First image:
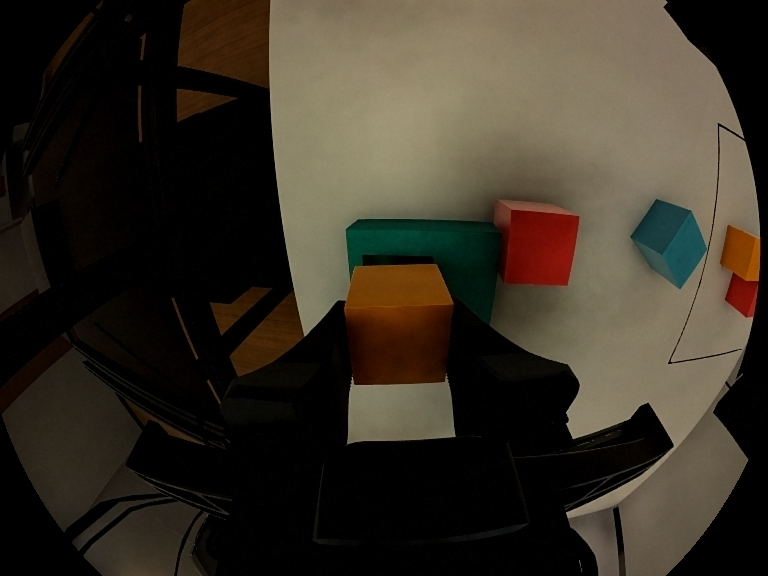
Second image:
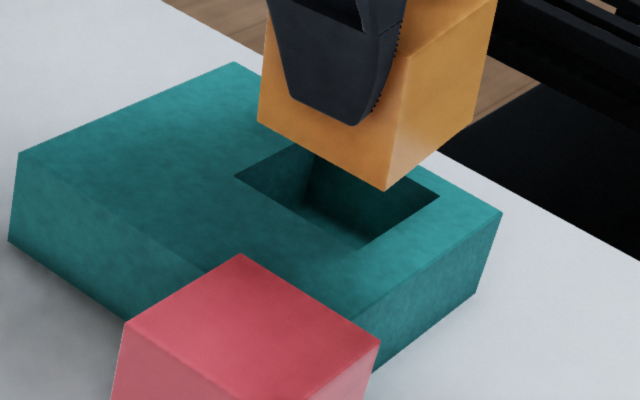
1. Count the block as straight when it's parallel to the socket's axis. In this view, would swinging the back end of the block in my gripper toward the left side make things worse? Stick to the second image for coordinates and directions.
Yes
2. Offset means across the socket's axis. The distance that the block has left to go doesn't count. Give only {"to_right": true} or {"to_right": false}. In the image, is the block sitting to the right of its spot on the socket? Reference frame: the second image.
{"to_right": true}
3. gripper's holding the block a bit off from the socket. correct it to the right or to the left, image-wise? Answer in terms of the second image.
to the left
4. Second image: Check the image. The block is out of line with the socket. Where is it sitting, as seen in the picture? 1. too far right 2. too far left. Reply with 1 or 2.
1
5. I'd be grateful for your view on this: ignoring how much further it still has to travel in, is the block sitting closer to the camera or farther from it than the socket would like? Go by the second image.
closer
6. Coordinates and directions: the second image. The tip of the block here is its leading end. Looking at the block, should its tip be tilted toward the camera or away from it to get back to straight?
toward
